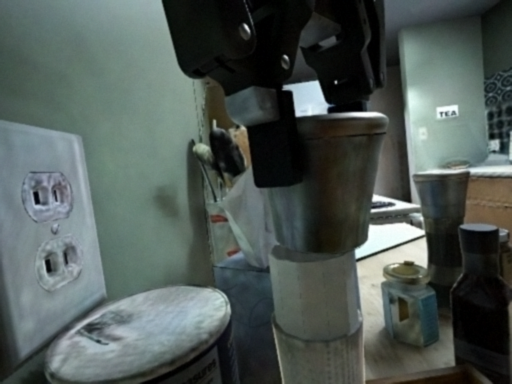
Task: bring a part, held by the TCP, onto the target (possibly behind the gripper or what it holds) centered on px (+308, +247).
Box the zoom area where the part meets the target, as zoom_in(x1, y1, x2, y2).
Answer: zoom_in(230, 60, 450, 280)
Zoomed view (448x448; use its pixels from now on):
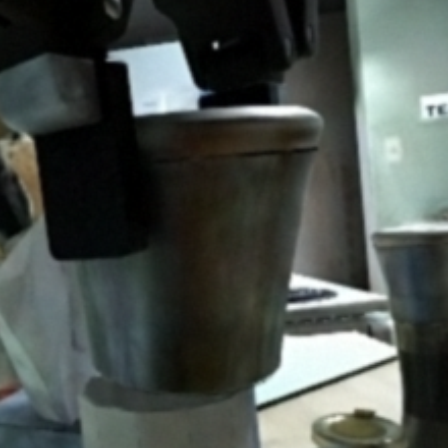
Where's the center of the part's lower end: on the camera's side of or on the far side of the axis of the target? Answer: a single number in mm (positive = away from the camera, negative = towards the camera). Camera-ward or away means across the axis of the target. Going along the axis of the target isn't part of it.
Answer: 6
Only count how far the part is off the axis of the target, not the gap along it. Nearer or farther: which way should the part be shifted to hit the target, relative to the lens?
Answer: Nearer
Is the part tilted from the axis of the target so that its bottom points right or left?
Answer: left
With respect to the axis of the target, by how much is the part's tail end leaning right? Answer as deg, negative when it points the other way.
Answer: 3.7
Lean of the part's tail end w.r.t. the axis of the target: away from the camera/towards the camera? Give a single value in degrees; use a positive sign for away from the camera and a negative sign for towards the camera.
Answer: -6.3
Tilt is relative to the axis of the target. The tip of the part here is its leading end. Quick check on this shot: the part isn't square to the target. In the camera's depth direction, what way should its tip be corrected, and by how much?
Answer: Toward the camera, 6.3°
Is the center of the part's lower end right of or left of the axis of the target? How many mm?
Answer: right, 6 mm
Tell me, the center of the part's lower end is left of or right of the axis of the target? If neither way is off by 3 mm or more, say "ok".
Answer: right
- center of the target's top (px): (159, 382)
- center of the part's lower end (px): (182, 357)
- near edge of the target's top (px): (160, 412)
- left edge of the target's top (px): (78, 387)
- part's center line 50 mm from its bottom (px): (176, 167)
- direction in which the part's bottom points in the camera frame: [0.07, 0.98, 0.19]
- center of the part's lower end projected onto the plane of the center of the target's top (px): (183, 374)
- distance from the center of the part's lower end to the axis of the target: 9 mm
